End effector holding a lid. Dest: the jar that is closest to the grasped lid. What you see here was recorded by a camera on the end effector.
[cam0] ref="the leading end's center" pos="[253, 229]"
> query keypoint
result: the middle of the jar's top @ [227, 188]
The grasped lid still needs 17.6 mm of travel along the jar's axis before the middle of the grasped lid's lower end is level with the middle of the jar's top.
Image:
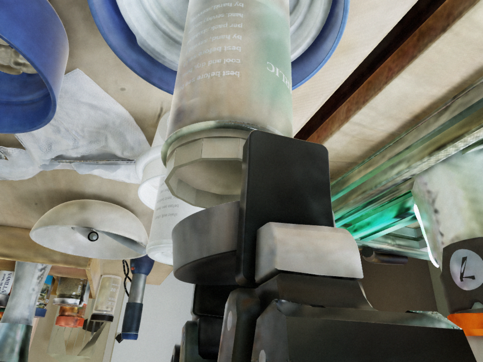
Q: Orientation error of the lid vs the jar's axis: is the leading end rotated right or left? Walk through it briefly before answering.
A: Leading end at [253, 229]
10 mm back along its center line: [257, 260]
If it were straight, that would be at [252, 260]
The difference has a component of 5.1 px right
At about 3.34 px/mm, that's 5.1 / 3.34 = 1.5 mm
Its tail end leans asin(1.5 / 10) = 9° that way, so its leading end points left
Final answer: left
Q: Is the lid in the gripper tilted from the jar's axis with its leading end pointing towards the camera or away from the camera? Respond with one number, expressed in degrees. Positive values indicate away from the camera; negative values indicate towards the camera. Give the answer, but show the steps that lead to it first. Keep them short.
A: Leading end at [253, 229]
10 mm back along its center line: [257, 260]
If it were straight, that would be at [252, 260]
The difference has a component of 0.2 px away from the camera
At about 0.88 px/mm, that's 0.2 / 0.88 = 0.2 mm
Its tail end leans asin(0.2 / 10) = 1° that way, so its leading end points towards the camera
Final answer: -1
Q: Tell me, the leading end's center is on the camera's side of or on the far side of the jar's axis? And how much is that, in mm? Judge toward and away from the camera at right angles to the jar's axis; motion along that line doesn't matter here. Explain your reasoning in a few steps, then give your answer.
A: Leading end at [253, 229], jar at [227, 188]
Gap along the axis ≈ 17.6 mm
Pushed straight on, it lands at [254, 179]
Its miss has a component of 10.9 px towards the camera
Scale that way ≈ 1.31 px/mm
Offset = 10.9 / 1.31 = 8.3 mm
Final answer: camera's side, 8.3 mm
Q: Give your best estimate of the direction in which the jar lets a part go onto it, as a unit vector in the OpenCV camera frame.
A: [0.04, -0.89, 0.46]
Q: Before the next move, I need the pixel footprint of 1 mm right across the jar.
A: 2.8
